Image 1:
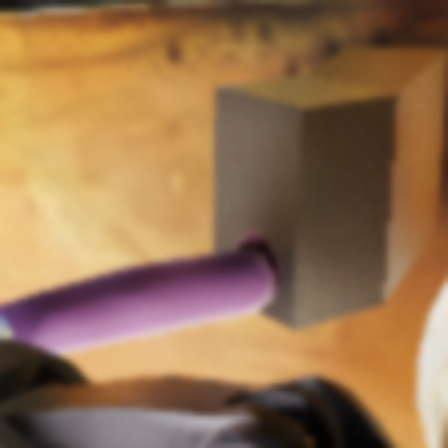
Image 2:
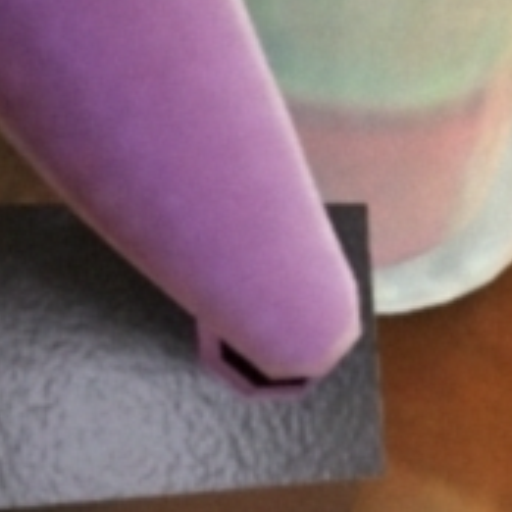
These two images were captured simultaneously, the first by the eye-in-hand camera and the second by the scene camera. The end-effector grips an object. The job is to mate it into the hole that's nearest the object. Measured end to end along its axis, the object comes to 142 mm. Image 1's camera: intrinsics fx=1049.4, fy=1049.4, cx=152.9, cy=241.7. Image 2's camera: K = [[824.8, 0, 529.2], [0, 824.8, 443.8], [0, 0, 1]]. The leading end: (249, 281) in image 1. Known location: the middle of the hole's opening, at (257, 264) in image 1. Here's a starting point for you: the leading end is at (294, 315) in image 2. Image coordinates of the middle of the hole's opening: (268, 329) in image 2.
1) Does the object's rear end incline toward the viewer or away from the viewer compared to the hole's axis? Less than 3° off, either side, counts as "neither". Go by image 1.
toward

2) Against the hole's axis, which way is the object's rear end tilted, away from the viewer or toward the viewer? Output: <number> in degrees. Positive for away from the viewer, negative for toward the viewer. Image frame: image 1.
-17

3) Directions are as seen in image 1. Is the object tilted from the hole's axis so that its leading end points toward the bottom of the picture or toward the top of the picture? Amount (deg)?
3° down

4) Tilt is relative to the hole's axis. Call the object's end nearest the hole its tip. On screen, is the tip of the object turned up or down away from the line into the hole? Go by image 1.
down
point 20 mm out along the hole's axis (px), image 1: (176, 284)
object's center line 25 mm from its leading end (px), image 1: (167, 295)
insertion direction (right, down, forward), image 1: [0.84, -0.18, 0.51]
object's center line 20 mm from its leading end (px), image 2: (238, 236)
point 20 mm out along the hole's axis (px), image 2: (256, 321)
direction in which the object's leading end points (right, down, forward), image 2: [-0.08, 0.12, 0.99]
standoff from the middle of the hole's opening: 2.9 mm
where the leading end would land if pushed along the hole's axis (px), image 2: (294, 316)
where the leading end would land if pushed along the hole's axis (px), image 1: (260, 278)

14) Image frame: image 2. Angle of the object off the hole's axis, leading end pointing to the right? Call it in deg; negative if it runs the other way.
10

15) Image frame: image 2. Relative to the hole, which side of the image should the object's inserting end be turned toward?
Left
